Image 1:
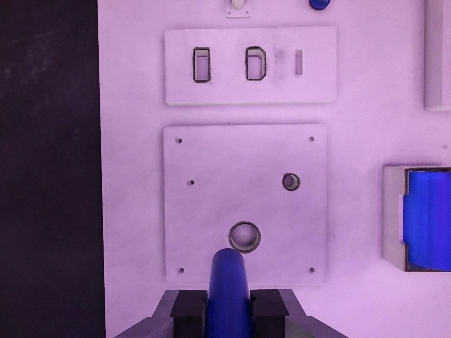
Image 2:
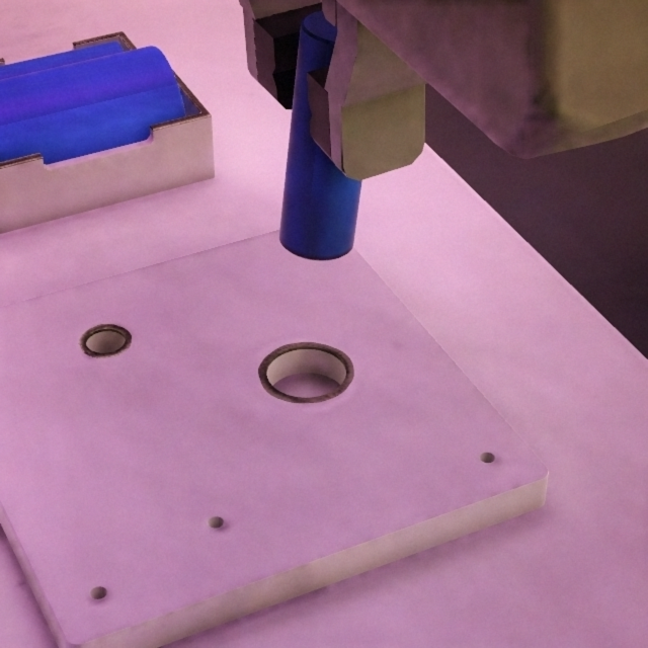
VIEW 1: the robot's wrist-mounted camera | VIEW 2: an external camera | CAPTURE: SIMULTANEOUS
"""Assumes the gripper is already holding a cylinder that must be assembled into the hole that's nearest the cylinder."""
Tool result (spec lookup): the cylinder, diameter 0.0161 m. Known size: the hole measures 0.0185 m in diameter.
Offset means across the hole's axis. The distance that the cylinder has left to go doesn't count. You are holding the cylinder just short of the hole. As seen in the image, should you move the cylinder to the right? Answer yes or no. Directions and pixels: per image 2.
No

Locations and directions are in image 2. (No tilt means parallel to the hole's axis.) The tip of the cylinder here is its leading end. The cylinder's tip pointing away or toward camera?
toward

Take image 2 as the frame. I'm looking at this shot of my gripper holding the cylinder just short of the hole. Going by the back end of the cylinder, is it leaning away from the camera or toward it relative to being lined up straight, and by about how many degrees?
Away from the camera, 4°

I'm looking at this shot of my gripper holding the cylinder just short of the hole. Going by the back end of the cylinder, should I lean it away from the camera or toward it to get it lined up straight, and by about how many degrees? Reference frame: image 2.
Toward the camera, 4°

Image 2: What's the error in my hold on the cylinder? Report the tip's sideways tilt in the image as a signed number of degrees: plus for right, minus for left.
-6°

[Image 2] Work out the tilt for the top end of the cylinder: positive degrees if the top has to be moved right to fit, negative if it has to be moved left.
-6°

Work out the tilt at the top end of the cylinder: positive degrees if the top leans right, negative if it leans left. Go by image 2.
+6°

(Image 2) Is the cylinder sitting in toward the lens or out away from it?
in

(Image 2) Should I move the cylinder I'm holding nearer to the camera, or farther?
I should move it farther.

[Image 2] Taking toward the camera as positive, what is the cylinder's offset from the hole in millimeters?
11.2 mm
